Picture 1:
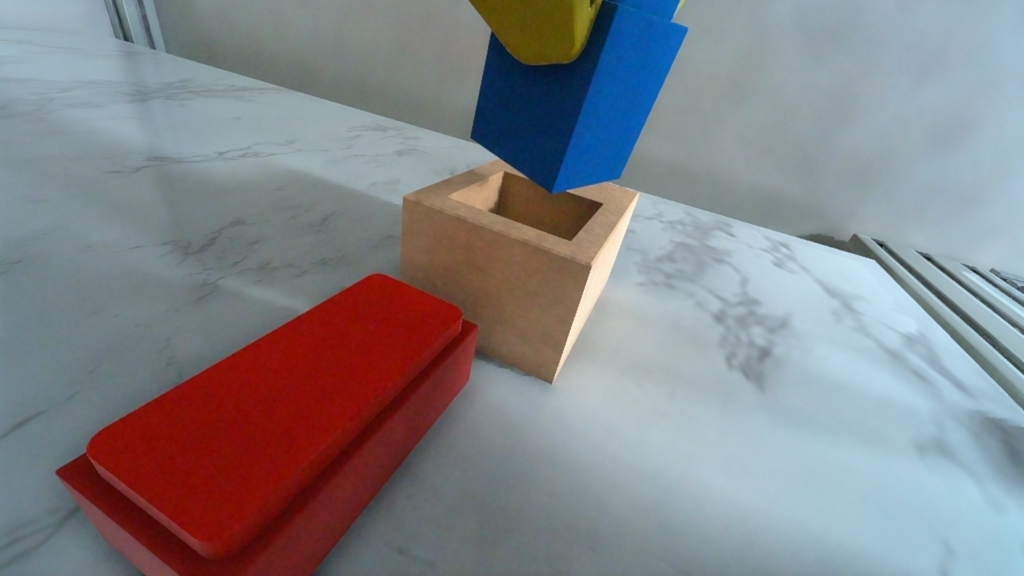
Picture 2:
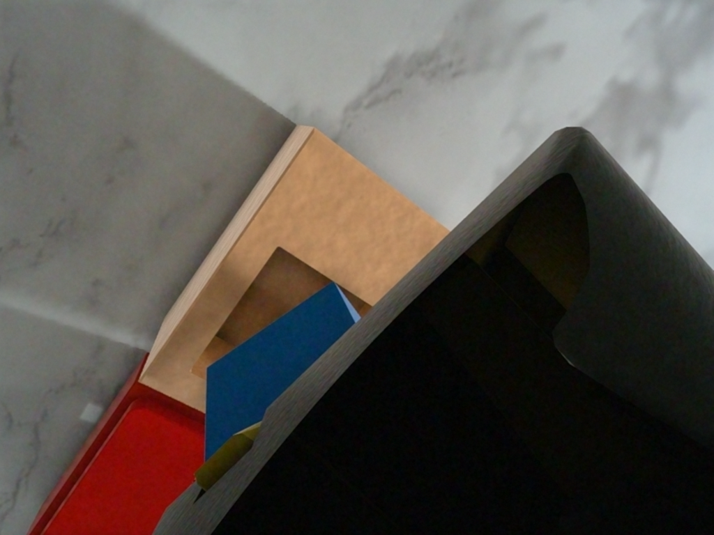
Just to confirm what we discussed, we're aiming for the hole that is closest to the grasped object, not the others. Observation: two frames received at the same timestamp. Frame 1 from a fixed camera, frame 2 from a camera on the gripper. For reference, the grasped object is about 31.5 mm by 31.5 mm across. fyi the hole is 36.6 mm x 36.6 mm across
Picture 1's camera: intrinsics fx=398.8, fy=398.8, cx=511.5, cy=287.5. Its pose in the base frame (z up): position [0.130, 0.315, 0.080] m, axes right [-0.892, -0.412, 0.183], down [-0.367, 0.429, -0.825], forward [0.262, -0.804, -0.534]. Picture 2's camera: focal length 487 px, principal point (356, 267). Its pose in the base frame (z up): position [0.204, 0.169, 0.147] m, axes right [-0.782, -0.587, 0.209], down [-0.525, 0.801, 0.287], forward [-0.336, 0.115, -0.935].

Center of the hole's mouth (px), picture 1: (531, 200)
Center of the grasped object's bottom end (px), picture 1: (546, 159)
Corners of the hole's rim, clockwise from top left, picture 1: (446, 196), (503, 170), (604, 203), (570, 241)
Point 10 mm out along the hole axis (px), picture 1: (539, 167)
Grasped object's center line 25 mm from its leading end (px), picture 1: (578, 62)
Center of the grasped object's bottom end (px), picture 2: (311, 372)
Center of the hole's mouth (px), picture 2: (298, 347)
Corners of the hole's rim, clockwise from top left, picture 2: (278, 245), (400, 324), (316, 435), (188, 371)
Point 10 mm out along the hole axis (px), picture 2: (302, 367)
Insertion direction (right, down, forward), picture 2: [-0.21, -0.29, 0.93]
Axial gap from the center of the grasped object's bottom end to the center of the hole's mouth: 12.5 mm
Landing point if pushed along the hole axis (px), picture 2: (305, 347)
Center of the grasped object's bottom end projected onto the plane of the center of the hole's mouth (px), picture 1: (537, 201)

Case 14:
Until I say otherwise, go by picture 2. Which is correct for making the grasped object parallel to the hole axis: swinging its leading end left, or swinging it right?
Right

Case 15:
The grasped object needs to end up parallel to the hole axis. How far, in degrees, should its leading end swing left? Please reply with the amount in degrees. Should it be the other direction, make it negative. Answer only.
-2

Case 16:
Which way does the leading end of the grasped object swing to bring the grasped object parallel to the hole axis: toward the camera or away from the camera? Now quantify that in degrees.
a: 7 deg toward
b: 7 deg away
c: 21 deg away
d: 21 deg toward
b

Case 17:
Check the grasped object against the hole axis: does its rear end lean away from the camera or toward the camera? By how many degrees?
Away, 7 deg

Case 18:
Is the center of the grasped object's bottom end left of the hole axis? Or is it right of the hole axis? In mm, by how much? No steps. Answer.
Right, 1.6 mm

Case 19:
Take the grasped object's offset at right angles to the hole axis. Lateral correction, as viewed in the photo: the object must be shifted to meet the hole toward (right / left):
Left

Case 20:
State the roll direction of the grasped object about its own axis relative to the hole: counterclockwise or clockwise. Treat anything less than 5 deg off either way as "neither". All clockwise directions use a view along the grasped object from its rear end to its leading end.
Clockwise

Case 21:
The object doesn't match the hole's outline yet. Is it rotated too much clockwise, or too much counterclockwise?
It's rotated too much clockwise.
